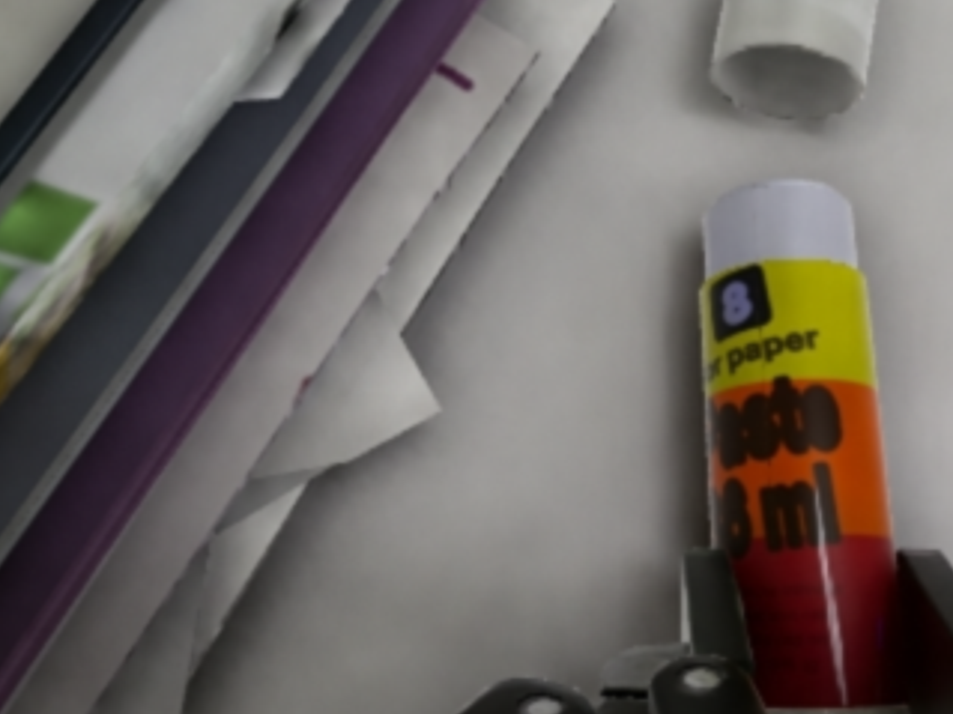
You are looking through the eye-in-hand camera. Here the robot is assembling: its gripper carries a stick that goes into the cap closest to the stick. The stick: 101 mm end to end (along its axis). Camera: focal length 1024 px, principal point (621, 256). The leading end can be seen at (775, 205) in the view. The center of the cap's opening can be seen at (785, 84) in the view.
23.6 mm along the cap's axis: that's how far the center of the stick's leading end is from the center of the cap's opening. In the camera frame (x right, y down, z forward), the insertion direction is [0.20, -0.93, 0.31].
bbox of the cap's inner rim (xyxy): [714, 46, 858, 118]
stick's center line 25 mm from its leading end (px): (785, 336)
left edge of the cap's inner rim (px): (714, 74)
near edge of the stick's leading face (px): (780, 176)
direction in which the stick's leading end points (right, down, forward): [-0.02, -0.93, 0.36]
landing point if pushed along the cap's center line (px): (794, 91)
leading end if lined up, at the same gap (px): (766, 198)
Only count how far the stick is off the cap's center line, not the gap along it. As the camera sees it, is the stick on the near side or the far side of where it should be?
the far side
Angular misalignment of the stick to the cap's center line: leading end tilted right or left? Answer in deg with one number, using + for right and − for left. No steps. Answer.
-12
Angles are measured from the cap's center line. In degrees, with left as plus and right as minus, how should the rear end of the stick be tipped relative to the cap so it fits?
+12°
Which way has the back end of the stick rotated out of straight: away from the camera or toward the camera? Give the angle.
Toward the camera, 2°
